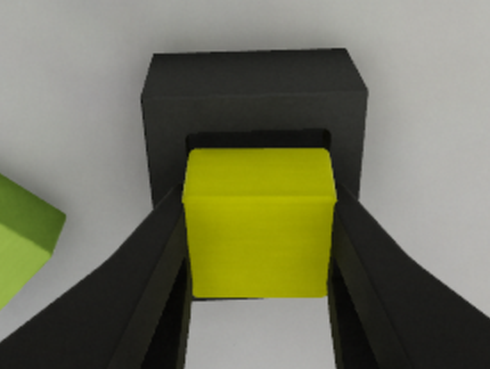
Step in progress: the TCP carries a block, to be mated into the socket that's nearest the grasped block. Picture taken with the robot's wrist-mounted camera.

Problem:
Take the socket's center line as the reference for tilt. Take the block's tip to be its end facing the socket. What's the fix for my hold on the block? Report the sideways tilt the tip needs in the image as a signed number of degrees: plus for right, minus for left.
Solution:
-4°
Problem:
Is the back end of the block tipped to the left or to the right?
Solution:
left
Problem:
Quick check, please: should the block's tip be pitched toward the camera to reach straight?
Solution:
No
